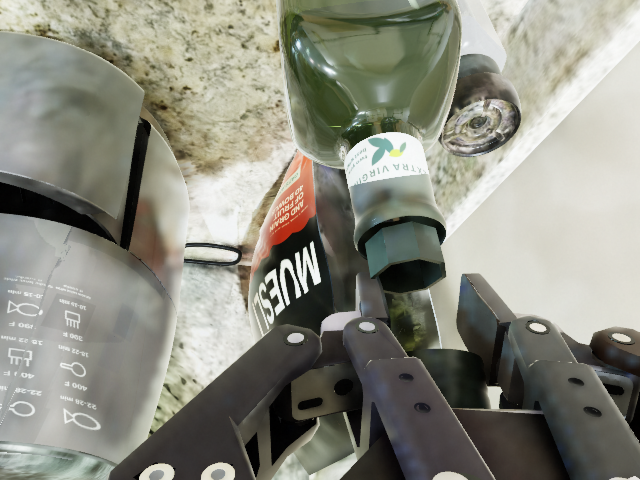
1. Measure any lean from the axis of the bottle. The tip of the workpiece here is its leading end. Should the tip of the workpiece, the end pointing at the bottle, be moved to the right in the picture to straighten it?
No
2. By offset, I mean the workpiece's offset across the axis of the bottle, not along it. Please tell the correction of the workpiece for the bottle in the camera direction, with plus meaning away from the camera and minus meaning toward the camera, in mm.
-4.2 mm
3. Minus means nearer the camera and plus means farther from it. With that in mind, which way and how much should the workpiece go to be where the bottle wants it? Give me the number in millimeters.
-4.2 mm
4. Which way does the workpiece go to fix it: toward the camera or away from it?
Toward the camera, 4.2 mm.
